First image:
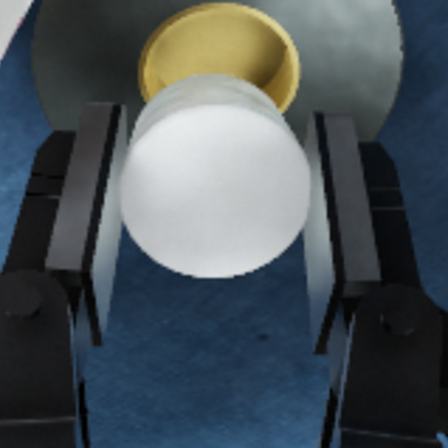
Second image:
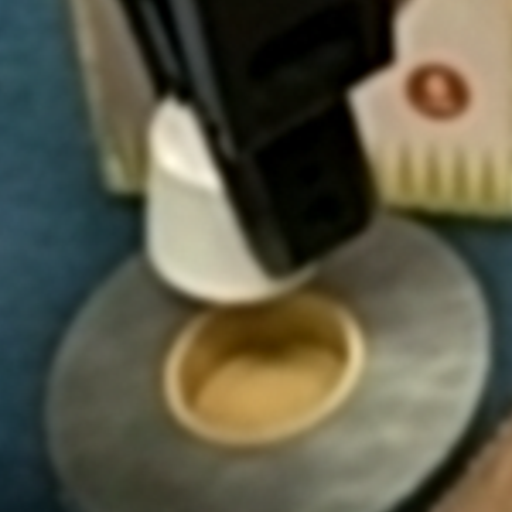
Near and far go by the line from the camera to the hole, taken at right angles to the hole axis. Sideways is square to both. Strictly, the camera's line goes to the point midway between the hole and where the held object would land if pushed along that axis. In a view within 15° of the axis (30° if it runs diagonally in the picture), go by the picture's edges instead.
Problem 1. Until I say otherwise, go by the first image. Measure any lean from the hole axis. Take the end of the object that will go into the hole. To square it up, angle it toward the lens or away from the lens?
Toward the lens
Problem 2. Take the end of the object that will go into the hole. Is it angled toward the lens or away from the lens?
Away from the lens
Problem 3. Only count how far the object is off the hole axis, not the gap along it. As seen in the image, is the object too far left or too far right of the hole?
Too far left
